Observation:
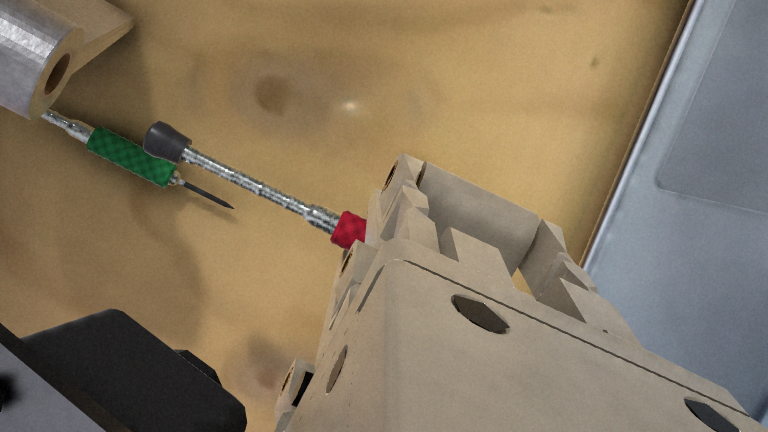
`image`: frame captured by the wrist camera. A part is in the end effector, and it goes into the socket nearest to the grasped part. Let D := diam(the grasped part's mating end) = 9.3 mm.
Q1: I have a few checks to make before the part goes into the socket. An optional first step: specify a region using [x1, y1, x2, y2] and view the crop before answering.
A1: [0, 0, 330, 330]
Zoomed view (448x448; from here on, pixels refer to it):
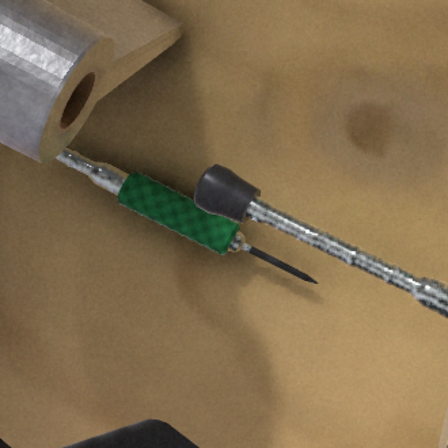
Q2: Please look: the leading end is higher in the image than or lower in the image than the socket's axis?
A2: lower
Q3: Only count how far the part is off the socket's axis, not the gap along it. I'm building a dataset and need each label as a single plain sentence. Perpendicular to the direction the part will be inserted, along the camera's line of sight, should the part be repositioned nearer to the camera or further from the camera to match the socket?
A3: It should be repositioned further from the camera.
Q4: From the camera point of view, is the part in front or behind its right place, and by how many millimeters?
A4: In front, 4 mm
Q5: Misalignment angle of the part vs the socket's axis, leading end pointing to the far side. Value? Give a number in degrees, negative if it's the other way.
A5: 10.8
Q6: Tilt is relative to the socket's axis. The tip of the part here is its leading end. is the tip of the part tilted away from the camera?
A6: yes
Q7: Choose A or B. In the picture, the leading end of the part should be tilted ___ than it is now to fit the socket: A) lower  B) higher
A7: B
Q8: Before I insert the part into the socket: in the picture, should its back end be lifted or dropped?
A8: Dropped
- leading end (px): (203, 183)
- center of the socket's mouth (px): (77, 100)
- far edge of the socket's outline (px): (85, 104)
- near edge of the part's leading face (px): (197, 180)
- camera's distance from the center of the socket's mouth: 19.7 cm
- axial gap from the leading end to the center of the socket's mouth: 27 mm
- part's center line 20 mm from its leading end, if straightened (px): (298, 233)
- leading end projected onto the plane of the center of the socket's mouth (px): (65, 110)
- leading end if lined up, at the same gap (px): (212, 171)
